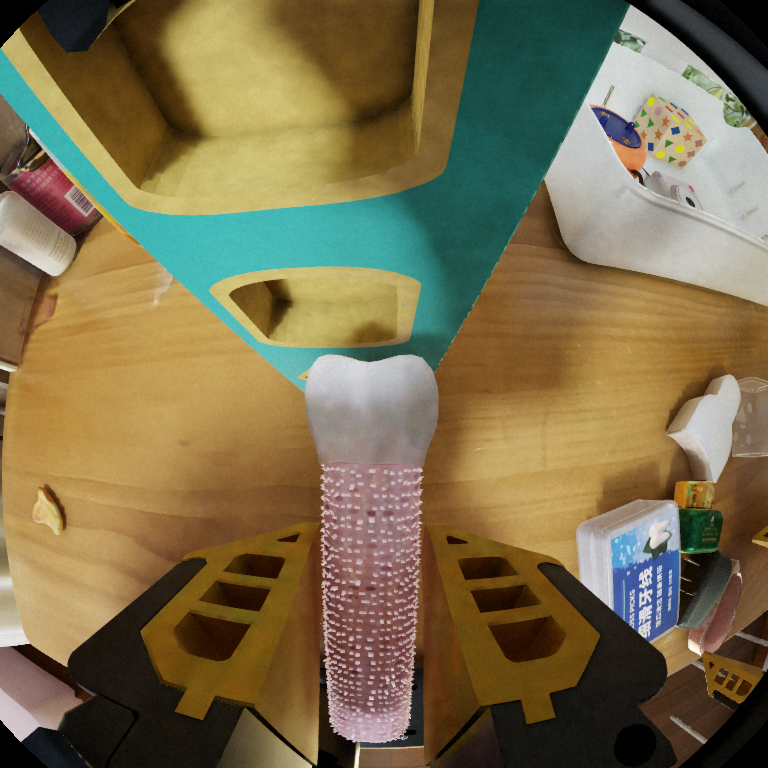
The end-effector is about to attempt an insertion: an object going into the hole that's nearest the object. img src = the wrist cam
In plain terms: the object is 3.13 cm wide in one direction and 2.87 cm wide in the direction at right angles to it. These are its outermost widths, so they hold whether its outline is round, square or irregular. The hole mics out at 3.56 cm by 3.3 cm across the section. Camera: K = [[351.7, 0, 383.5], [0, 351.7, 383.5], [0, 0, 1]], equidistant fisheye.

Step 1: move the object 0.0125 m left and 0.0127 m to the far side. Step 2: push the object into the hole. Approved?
Not yet. That move goes the wrong way. Tilt the object's rear end 5° to the near side, pivoting on its leading end. Twist it 4° clockwise, as seen from its rear end. Shift the object 0.0125 m left and 0.0127 m to the near side. Then push it straight in.
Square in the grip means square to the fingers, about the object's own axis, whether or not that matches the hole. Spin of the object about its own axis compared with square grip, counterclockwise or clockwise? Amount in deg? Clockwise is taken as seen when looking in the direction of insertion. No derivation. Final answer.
5° counterclockwise
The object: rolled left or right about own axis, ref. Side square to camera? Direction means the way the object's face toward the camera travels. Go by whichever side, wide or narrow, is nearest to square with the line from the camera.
Left
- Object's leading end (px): (375, 365)
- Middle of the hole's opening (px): (322, 317)
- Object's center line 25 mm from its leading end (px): (373, 468)
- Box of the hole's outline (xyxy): [232, 276, 402, 344]
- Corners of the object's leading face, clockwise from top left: (313, 352), (425, 352), (420, 375), (341, 374)
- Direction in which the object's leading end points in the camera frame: [0.02, -0.99, 0.12]
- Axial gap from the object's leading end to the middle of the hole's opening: 0.0069 m
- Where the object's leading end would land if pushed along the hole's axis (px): (376, 338)
